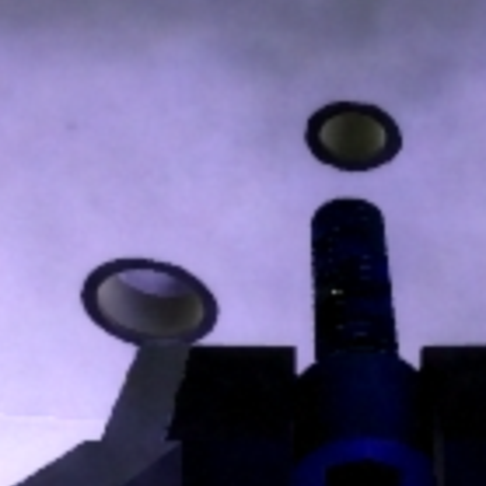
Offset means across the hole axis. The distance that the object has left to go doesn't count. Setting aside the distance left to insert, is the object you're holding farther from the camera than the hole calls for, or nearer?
Nearer

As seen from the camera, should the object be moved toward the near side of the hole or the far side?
far

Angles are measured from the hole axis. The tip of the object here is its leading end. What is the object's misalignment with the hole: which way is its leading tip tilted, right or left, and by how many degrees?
Left, 5 degrees
